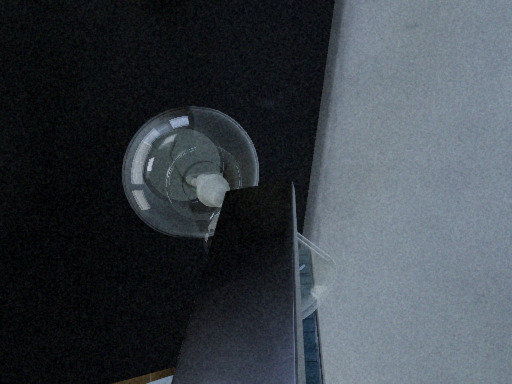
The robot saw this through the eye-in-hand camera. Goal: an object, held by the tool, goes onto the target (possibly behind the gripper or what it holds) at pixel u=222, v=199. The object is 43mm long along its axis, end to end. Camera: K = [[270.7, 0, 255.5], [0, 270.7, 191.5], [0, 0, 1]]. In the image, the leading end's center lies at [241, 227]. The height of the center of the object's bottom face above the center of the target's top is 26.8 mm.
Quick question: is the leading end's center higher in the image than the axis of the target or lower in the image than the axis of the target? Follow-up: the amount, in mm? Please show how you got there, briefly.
Leading end at [241, 227], target at [222, 199]
Gap along the axis ≈ 26.8 mm
Pushed straight on, it lands at [221, 207]
Its miss has a component of 8.8 px toward the bottom of the picture
Scale that way ≈ 1.92 px/mm
Offset = 8.8 / 1.92 = 4.6 mm
Answer: 4.6 mm lower
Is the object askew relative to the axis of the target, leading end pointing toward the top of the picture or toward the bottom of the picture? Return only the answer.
Up
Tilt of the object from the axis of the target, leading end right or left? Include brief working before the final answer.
Leading end at [241, 227]
30 mm back along its center line: [289, 272]
If it were straight, that would be at [275, 261]
The difference has a component of 16.8 px right
At about 2.8 px/mm, that's 16.8 / 2.8 = 6.0 mm
Its tail end leans asin(6.0 / 30) = 12° that way, so its leading end points left
Answer: Left
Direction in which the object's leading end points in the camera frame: [-0.57, -0.40, 0.71]
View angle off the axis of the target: 23 degrees
